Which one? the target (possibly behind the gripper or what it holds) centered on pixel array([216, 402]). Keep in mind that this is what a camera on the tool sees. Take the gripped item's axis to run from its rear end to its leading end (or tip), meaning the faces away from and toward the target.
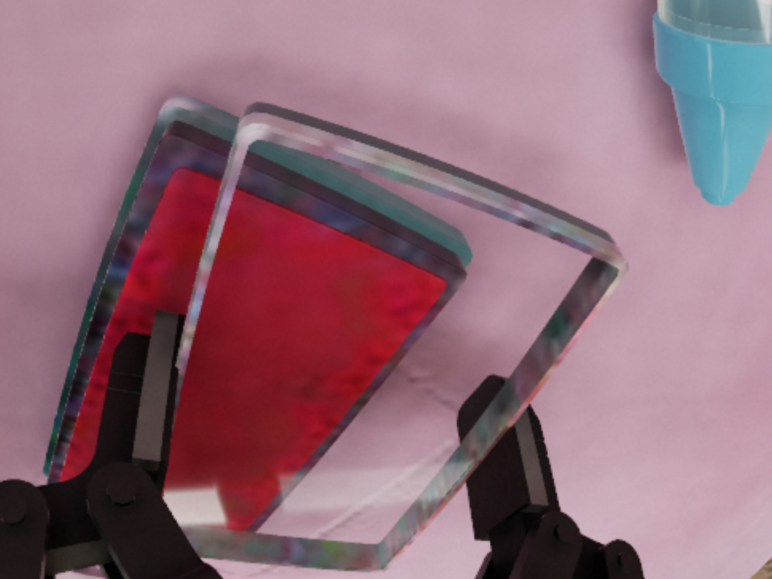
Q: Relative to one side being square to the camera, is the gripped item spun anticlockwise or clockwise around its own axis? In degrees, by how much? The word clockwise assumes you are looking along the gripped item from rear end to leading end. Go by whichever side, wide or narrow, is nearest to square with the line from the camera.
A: Clockwise, 23.8°
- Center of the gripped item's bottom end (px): (339, 403)
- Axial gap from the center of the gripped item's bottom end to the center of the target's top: 9 mm
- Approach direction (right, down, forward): [-0.12, -0.75, 0.65]
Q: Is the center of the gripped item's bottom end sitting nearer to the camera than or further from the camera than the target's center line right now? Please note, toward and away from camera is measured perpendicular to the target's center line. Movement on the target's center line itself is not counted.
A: Nearer
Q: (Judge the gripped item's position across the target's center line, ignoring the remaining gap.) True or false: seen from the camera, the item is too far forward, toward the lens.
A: True
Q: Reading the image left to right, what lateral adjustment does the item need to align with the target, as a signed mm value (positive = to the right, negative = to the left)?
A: -30 mm
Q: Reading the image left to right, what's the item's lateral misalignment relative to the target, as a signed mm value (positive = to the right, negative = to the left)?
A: +30 mm
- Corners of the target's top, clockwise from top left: (161, 132), (481, 271), (253, 542), (42, 495)
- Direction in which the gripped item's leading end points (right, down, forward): [-0.11, -0.75, 0.65]
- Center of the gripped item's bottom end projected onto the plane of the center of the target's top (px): (335, 376)
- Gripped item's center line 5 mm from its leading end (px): (341, 419)
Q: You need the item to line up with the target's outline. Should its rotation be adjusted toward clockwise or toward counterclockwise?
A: It should be adjusted toward clockwise.
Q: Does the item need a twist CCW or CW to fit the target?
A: It needs a 10.2° twist CW.
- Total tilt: 0.7°
